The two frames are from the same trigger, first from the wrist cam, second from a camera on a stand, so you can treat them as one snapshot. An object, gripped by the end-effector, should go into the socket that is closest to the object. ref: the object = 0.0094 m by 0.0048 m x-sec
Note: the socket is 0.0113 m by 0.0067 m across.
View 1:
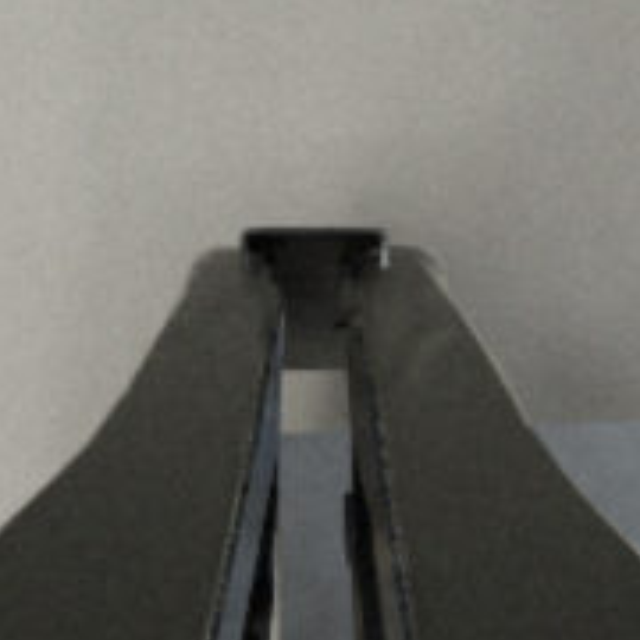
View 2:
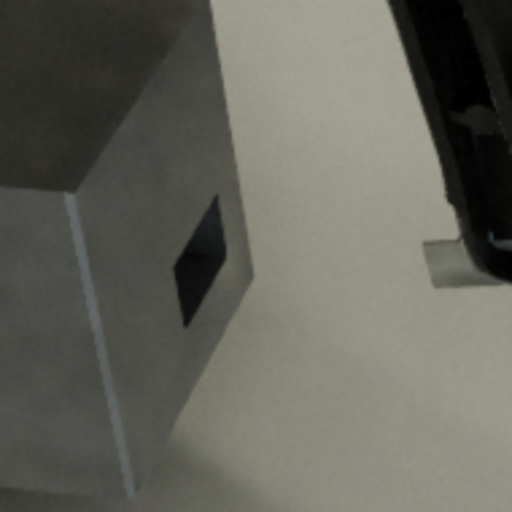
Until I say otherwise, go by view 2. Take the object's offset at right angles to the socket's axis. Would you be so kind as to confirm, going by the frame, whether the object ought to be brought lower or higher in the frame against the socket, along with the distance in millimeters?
Lower, 3.7 mm

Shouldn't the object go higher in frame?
No

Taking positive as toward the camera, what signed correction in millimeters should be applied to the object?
+5.9 mm

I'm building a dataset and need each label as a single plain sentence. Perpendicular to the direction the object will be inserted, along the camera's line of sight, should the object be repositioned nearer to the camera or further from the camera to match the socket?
It should be repositioned nearer to the camera.

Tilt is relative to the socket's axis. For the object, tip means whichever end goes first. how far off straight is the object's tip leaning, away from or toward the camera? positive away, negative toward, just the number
+5.5°

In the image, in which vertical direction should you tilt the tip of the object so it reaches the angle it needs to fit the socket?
Up

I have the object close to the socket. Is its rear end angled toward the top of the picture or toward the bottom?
Top

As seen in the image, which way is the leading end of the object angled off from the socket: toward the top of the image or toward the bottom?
bottom
